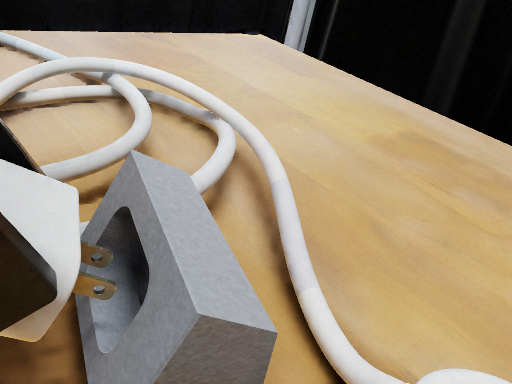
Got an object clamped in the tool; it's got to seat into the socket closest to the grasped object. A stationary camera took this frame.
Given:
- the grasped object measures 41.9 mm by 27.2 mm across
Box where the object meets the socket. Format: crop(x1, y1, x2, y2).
crop(0, 80, 260, 340)
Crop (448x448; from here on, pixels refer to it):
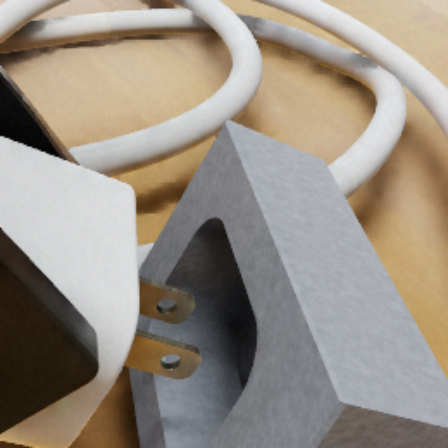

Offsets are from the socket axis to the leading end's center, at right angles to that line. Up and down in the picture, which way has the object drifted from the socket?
Down

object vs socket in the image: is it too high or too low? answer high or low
low

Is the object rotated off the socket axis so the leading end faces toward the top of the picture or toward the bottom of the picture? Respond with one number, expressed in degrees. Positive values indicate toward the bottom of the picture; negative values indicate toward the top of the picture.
2

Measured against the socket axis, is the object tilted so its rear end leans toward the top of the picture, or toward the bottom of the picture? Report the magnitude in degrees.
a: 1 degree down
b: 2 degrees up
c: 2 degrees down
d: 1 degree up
b

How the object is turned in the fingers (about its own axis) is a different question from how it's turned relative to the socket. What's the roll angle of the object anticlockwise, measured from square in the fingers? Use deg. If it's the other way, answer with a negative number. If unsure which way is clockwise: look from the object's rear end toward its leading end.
-8

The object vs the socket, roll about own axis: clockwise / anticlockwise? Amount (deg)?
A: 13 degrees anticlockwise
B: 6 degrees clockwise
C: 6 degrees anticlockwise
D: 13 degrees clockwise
B

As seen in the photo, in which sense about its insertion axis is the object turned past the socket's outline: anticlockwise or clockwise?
clockwise

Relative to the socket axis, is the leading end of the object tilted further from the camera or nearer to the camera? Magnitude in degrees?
1 degree nearer
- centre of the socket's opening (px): [196, 334]
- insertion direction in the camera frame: [0.75, 0.33, 0.57]
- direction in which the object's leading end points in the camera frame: [0.76, 0.36, 0.54]

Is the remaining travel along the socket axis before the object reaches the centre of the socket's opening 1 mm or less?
yes
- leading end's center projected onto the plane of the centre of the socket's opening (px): [196, 338]
